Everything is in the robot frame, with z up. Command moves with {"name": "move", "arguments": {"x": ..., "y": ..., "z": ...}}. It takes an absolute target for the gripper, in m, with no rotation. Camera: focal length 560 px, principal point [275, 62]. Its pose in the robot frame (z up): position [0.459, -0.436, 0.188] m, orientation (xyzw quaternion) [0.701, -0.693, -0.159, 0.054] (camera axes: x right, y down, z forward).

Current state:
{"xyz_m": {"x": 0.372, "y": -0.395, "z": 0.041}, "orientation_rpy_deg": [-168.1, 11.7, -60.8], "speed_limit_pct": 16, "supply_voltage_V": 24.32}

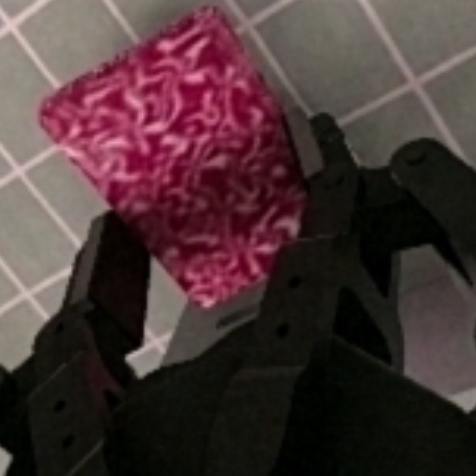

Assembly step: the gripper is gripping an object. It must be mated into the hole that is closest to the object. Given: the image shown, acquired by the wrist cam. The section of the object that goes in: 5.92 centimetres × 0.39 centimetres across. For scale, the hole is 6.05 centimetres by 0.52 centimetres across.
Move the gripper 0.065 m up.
{"name": "move", "arguments": {"x": 0.372, "y": -0.395, "z": 0.106}}
